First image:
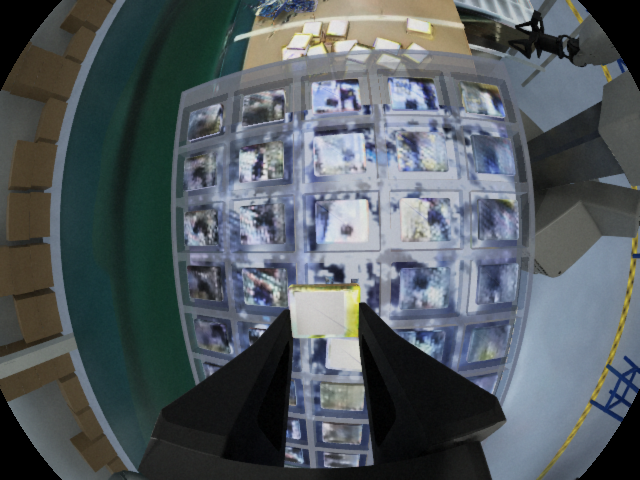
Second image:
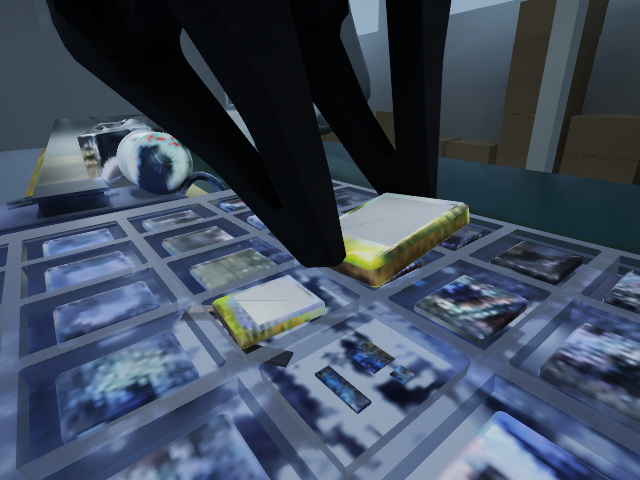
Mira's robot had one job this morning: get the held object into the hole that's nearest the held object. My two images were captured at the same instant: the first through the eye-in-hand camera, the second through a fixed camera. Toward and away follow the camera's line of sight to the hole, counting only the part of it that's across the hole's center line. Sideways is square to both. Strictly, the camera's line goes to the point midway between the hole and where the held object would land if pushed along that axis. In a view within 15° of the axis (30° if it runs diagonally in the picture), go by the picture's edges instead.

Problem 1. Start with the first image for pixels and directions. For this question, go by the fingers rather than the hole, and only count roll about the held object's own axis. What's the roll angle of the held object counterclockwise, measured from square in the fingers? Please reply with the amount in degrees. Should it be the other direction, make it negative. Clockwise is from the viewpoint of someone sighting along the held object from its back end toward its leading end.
-1
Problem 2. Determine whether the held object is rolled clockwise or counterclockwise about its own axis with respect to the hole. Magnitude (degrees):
clockwise, 1 deg
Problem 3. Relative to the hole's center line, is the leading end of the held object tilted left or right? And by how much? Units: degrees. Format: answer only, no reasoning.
left, 11 deg
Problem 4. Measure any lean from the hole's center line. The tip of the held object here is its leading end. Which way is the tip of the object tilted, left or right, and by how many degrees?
Left, 11 degrees
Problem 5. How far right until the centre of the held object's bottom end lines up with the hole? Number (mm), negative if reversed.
4.9
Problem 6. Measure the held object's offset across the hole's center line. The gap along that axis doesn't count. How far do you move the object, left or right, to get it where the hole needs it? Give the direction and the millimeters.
4.9 mm right
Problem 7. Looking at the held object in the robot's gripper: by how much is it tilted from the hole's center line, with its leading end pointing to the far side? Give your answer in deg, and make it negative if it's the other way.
-1
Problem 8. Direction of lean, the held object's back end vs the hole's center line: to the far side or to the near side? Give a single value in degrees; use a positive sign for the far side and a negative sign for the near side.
1
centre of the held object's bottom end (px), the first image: (324, 309)
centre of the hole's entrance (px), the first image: (342, 292)
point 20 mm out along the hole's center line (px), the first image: (338, 302)
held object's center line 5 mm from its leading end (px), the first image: (324, 314)
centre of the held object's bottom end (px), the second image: (383, 241)
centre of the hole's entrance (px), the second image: (364, 363)
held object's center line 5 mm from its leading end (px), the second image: (380, 222)
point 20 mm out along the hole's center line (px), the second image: (365, 300)
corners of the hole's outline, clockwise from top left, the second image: (256, 366), (375, 303), (473, 359), (345, 468)
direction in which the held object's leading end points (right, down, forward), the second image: [0.23, 0.88, 0.41]
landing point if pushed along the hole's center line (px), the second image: (379, 357)
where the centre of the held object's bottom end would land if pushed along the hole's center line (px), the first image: (334, 290)
